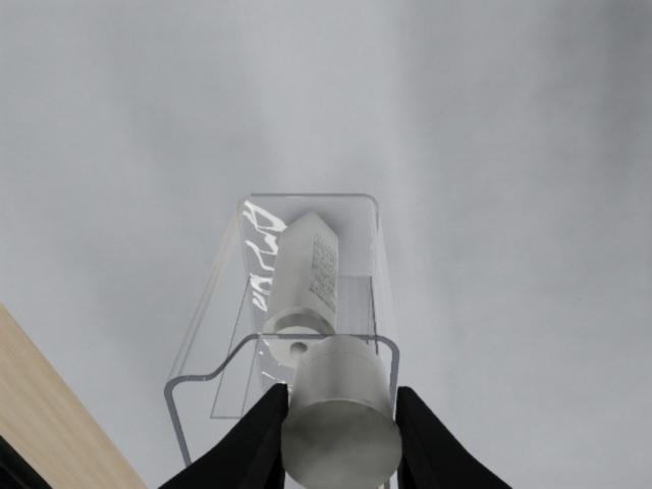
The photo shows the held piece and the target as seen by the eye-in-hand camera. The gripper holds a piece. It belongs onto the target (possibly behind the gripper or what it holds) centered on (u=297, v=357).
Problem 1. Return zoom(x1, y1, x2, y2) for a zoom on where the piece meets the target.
zoom(200, 219, 470, 489)
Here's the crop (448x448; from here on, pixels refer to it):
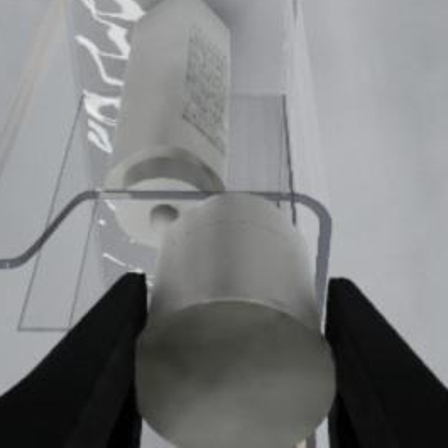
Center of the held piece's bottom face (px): (234, 257)
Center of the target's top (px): (162, 229)
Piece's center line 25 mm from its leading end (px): (232, 377)
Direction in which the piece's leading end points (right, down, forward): [0.04, -0.36, 0.93]
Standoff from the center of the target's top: 19.6 mm
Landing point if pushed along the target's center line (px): (234, 172)
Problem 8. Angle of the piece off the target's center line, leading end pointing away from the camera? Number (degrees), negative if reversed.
+12
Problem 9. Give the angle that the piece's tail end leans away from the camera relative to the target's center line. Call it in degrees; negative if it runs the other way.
-12
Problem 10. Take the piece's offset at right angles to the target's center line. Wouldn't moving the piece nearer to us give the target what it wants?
No
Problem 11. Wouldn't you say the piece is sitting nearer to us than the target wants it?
Yes
